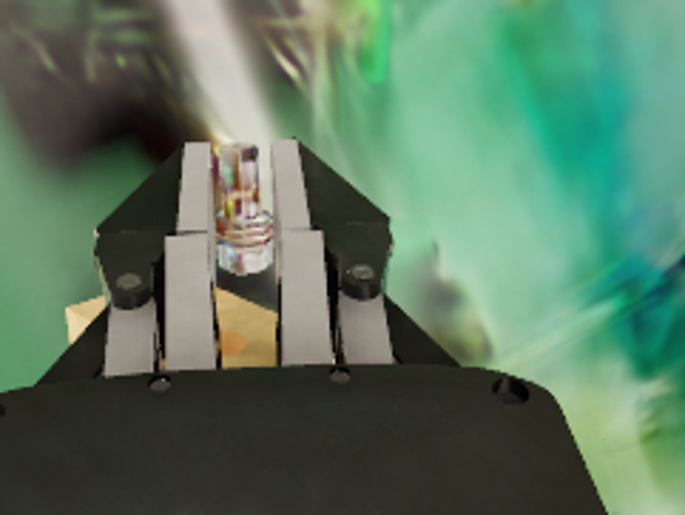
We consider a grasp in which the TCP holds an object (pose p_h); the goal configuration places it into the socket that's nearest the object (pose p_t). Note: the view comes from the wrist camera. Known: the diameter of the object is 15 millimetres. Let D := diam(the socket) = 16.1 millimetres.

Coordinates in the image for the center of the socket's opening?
(217, 343)

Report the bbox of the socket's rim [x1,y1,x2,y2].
[187, 330, 247, 357]

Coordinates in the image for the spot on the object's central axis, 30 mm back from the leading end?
(238, 149)

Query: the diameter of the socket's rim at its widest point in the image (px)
60 px

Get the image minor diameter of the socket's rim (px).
27 px

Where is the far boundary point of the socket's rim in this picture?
(216, 330)

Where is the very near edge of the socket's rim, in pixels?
(217, 357)

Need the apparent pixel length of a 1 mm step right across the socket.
3.7

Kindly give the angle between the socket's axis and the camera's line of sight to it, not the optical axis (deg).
64 degrees

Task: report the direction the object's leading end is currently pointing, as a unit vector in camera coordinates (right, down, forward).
[0.05, 0.97, 0.24]

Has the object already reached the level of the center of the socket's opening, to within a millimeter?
No

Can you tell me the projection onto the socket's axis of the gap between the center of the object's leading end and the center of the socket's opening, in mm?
25 mm

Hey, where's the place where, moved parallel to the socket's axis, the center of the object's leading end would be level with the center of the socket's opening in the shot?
(251, 355)

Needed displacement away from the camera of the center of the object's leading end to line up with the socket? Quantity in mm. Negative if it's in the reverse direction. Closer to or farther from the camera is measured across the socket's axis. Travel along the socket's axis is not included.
9

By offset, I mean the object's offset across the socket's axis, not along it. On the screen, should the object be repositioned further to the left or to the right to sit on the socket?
It should be repositioned further to the left.

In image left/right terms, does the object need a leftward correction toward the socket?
Yes

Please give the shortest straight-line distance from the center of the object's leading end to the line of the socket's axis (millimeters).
13 mm
